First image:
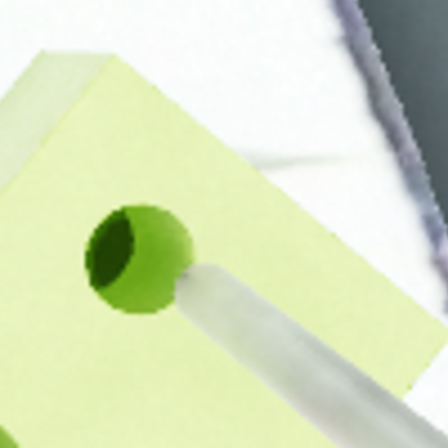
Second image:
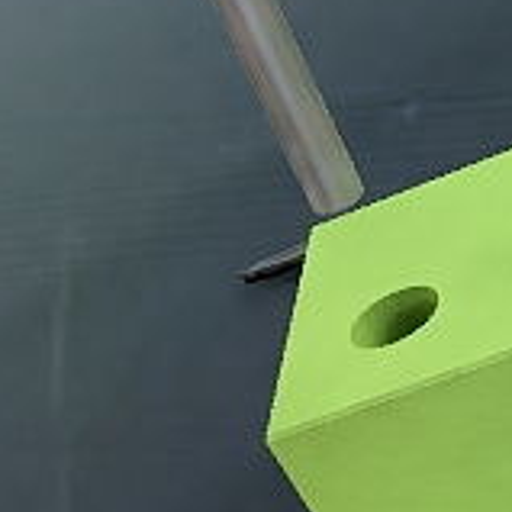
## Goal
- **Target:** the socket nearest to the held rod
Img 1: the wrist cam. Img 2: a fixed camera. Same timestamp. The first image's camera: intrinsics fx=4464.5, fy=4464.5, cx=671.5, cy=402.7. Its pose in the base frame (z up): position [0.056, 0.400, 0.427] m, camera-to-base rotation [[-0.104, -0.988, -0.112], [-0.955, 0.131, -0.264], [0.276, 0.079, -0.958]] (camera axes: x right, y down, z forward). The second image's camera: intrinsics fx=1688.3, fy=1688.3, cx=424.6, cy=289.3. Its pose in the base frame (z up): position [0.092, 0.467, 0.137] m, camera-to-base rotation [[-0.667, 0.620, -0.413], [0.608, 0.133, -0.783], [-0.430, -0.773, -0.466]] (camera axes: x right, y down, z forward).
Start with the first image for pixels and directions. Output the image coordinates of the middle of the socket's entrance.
(140, 259)

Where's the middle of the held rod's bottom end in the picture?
(204, 292)

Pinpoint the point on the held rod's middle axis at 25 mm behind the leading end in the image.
(256, 336)

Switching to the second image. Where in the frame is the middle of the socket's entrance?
(394, 317)

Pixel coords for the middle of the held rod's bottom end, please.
(338, 200)

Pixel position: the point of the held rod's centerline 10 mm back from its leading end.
(295, 106)

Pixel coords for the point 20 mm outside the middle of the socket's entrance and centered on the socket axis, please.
(293, 140)

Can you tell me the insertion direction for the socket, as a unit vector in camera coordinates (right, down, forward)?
[0.43, 0.77, 0.47]

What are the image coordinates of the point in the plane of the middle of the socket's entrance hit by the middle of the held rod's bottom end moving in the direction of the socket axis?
(393, 295)

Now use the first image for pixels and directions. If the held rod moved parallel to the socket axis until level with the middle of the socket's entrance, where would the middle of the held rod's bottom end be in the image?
(180, 285)

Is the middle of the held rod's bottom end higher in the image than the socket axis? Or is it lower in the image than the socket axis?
lower

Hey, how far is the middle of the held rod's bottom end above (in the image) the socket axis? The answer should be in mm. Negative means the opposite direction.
-2

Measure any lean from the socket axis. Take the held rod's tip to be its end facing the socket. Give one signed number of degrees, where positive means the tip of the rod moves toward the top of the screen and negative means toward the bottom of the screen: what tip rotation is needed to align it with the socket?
-4

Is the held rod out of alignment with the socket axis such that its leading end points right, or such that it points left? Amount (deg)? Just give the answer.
1 deg right

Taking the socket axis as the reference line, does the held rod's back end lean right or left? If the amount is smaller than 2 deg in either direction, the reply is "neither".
neither

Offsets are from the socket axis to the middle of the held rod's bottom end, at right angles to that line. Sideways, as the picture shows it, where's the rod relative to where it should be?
Too far right

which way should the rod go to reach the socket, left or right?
left
